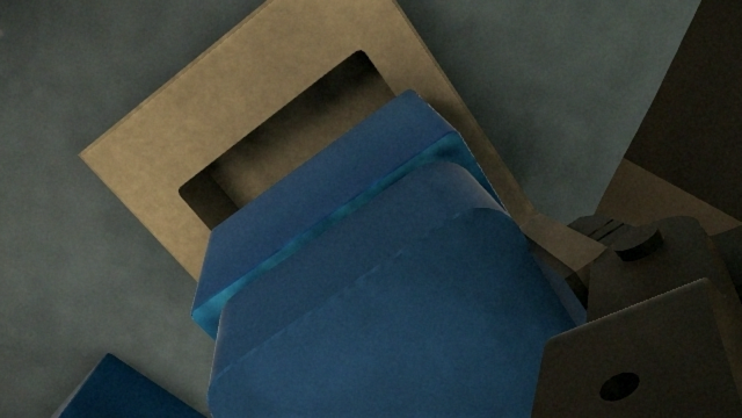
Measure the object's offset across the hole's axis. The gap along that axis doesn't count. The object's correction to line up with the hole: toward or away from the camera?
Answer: Toward

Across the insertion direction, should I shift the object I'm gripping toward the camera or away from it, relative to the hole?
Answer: I should shift it toward the camera.

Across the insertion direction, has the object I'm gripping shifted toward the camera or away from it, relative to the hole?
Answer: It has shifted away from the camera.

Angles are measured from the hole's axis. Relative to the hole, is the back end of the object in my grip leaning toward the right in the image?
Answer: Yes

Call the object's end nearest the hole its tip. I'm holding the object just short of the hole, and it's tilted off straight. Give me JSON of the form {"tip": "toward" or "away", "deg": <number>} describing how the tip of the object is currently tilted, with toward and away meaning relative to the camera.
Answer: {"tip": "toward", "deg": 4}

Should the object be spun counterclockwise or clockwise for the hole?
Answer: Counterclockwise

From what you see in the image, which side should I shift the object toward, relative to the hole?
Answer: The left

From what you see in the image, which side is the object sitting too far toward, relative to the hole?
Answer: The right
